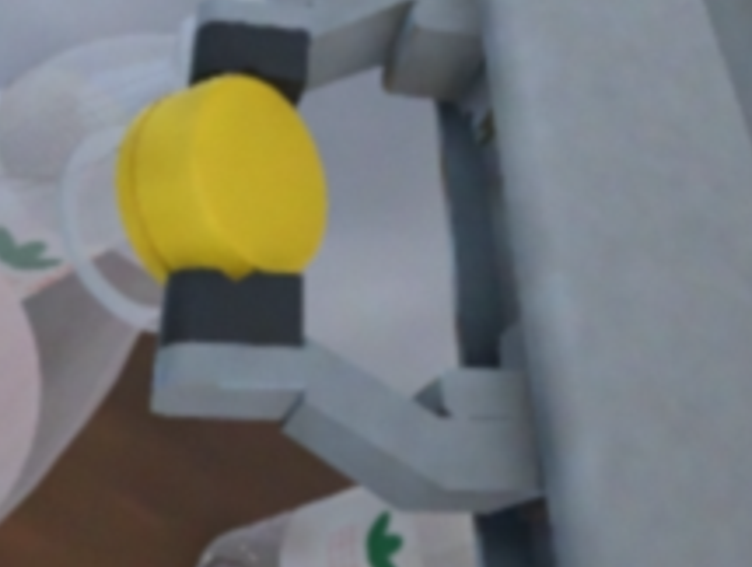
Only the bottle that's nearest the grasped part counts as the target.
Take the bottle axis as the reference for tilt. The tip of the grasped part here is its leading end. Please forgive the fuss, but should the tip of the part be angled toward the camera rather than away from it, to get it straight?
Yes

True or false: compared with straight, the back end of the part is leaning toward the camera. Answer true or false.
true

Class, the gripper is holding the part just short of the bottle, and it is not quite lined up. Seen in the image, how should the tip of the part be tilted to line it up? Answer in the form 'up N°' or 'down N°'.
down 8°

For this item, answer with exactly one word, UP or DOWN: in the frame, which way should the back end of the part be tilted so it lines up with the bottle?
UP
